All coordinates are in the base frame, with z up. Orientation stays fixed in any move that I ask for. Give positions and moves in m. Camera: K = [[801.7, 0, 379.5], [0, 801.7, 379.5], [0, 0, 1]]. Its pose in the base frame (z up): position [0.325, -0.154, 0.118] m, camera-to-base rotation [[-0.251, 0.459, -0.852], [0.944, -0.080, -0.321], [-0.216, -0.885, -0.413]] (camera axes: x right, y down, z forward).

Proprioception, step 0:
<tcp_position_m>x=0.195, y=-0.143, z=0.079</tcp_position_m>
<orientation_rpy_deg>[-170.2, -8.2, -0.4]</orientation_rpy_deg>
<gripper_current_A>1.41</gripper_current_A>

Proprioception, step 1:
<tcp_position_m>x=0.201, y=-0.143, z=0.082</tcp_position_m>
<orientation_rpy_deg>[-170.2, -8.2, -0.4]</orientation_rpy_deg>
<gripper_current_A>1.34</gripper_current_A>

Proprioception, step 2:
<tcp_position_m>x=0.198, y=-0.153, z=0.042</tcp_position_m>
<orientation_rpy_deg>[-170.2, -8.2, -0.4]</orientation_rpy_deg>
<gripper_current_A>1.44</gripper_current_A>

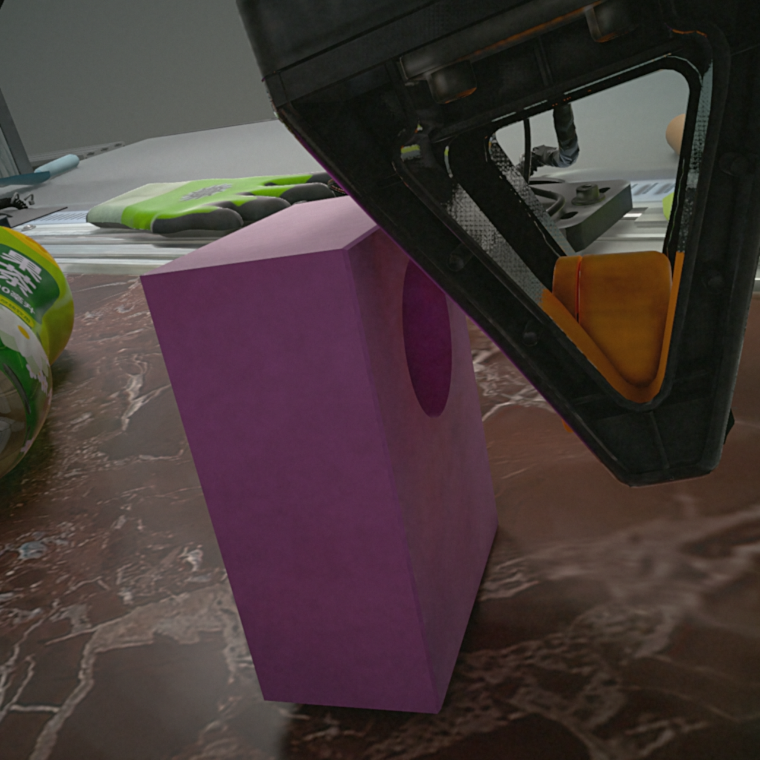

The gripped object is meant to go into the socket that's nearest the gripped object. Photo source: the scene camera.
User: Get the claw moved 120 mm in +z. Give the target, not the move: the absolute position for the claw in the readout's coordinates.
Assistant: x=0.198, y=-0.153, z=0.162
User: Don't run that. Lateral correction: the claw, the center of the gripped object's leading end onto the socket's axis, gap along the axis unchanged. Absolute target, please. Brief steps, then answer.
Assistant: Now at x=0.198, y=-0.153, z=0.042
Move by x=-0.004, y=0.000, z=0.003
x: 0.198 - 0.004 = 0.194
y: -0.153 + 0.000 = -0.153
z: 0.042 + 0.003 = 0.045
=> x=0.194, y=-0.153, z=0.045
